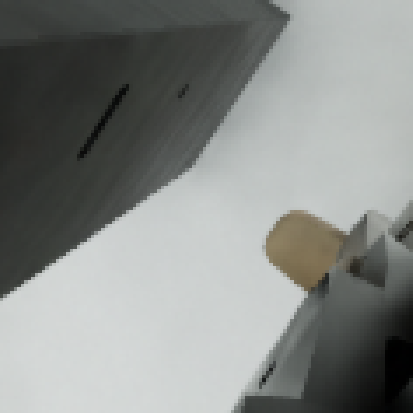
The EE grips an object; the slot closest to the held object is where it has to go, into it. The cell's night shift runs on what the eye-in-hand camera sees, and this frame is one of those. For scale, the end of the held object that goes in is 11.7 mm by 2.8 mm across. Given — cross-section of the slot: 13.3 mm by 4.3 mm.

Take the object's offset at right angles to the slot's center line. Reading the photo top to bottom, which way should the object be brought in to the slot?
Toward the bottom
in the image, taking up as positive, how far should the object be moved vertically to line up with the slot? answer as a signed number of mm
-1.5 mm
